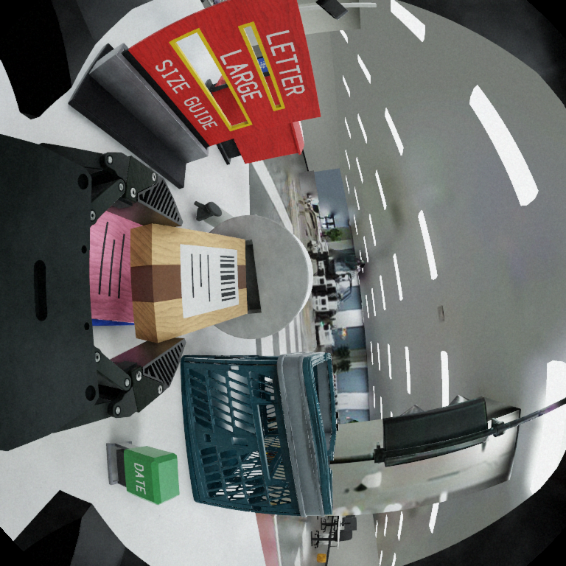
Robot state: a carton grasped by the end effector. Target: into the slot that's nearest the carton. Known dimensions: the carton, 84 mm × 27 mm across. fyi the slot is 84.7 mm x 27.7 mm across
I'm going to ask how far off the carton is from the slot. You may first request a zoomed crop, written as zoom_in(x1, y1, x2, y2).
zoom_in(100, 200, 300, 400)
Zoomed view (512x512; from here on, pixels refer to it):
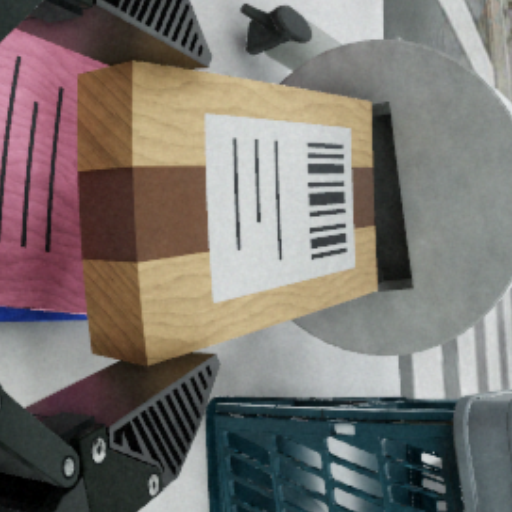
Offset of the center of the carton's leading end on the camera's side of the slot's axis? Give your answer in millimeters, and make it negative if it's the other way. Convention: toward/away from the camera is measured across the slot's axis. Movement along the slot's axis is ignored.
-9.7
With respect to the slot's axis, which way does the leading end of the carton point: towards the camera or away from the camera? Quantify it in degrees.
Towards, 9.1°
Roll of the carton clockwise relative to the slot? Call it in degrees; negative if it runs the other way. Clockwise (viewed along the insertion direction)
5.8
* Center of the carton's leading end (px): (347, 197)
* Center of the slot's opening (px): (371, 198)
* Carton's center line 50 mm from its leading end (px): (280, 201)
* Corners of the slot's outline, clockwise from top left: (332, 111), (389, 101), (413, 288), (356, 293)
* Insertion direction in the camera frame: [0.20, -0.05, 0.98]
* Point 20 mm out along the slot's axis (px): (355, 200)
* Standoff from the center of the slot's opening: 4.7 mm
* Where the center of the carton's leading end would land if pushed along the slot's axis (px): (351, 196)
